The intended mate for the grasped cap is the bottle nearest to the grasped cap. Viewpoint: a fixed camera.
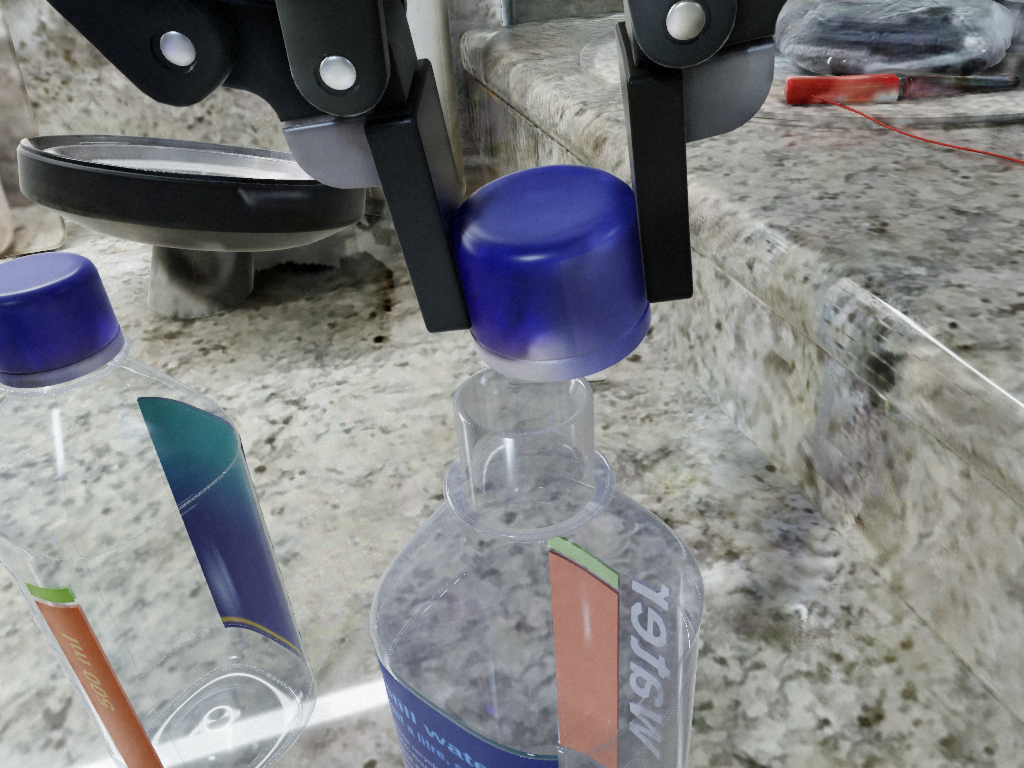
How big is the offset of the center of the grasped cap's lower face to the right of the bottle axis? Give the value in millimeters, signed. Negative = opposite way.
7.3
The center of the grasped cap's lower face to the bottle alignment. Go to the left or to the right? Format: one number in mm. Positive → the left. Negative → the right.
7.3
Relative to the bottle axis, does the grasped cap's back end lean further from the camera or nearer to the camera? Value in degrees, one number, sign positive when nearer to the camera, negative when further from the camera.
8
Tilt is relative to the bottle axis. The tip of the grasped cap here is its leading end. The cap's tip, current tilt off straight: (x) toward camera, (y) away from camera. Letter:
y
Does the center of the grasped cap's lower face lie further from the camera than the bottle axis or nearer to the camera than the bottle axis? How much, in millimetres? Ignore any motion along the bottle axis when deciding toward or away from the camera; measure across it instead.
further, 1.9 mm
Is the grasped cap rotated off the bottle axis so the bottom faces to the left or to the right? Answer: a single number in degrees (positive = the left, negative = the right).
-6
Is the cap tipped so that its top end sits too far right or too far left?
left
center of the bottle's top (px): [522, 396]
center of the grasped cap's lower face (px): [560, 323]
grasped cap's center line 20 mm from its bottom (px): [543, 222]
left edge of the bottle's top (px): [452, 400]
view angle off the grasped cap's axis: 53°
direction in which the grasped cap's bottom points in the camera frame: [0.18, 0.74, 0.64]
